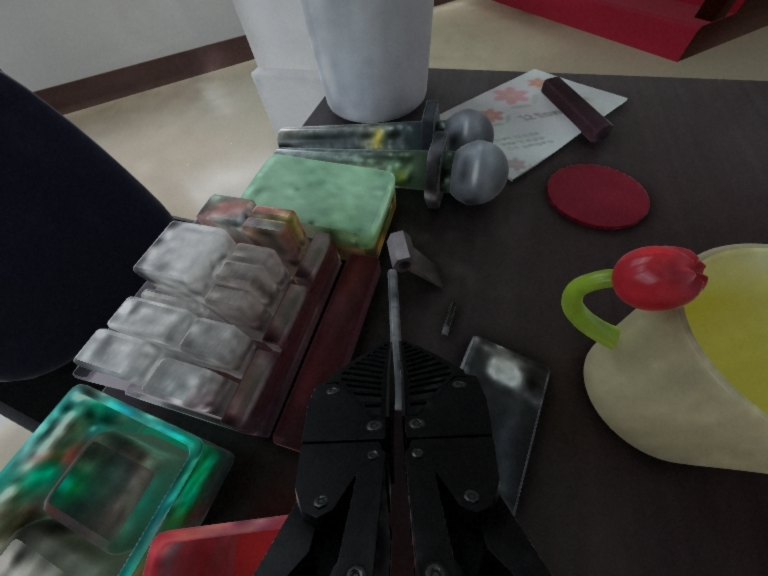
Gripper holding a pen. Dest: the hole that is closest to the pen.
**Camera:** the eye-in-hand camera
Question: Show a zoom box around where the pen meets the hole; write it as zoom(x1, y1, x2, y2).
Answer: zoom(350, 210, 450, 310)
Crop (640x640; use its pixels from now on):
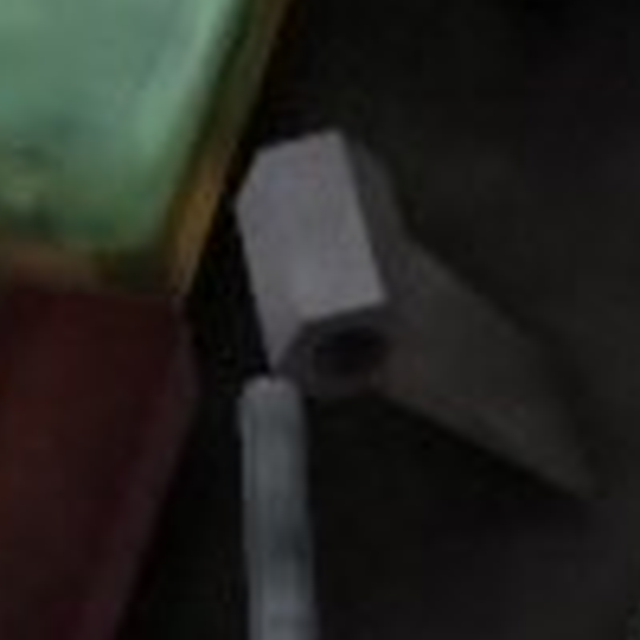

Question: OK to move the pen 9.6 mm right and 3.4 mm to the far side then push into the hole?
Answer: Not yet. Swing the pen's back end 7.3° right and 2.3° to the far side, pivoting on its leading end. Then make that move, and push it straight in.
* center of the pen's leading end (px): (270, 391)
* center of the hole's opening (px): (351, 353)
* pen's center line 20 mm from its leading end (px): (278, 547)
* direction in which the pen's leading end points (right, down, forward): [-0.03, -0.84, 0.55]
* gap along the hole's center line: 4.8 mm
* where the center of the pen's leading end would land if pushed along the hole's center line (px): (262, 355)
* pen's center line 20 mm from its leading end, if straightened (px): (304, 547)
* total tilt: 7.7°
